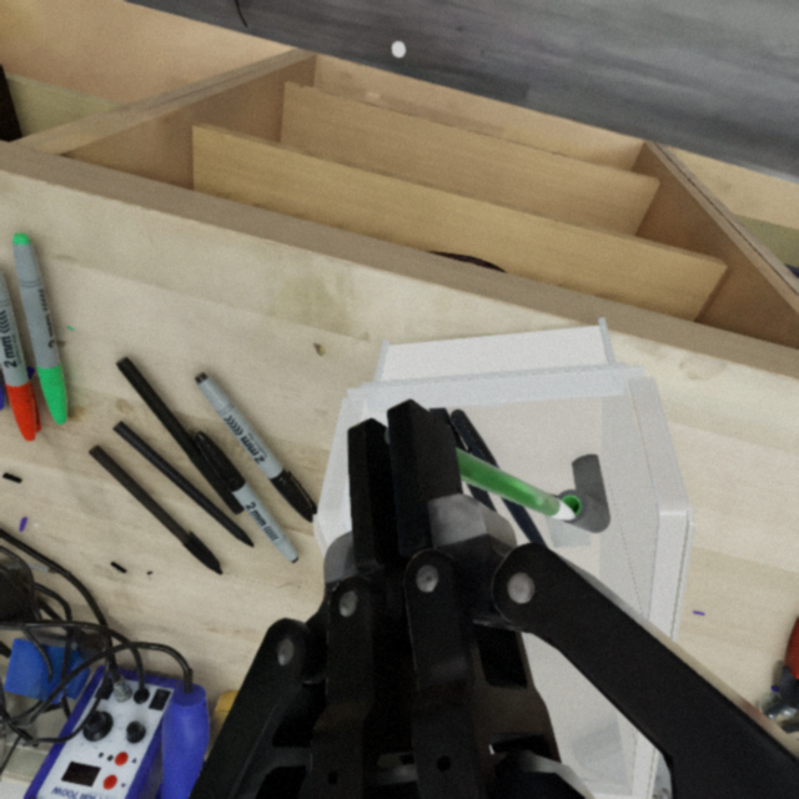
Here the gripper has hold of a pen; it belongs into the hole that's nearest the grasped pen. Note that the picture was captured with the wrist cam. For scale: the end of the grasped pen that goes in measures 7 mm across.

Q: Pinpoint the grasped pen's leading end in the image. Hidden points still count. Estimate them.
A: [573, 516]
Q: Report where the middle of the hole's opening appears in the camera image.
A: [570, 505]
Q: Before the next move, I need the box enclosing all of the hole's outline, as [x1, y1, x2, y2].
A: [561, 496, 579, 515]
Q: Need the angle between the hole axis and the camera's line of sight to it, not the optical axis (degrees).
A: 20.5°
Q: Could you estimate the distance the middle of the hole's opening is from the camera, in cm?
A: 29.2 cm
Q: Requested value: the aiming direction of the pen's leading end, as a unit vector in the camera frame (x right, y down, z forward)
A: [0.55, 0.30, 0.78]
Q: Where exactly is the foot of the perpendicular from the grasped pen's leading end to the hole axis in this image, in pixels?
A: [558, 500]
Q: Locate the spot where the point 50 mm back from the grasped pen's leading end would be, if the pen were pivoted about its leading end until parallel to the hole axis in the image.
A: [531, 498]
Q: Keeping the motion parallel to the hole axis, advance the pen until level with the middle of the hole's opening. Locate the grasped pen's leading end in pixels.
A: [585, 521]
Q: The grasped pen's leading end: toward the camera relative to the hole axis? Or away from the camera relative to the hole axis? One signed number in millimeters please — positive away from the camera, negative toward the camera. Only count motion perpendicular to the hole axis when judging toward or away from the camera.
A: -9.6
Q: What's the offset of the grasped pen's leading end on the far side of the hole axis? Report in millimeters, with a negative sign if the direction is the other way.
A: -9.6
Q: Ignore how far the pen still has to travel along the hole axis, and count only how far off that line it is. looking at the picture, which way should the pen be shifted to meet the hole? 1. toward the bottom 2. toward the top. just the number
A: 2
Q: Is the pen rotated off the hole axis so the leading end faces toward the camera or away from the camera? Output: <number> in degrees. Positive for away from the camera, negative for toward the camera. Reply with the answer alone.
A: 1.4
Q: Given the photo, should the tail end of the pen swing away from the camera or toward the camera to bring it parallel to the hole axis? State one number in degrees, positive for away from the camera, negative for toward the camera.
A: 1.4
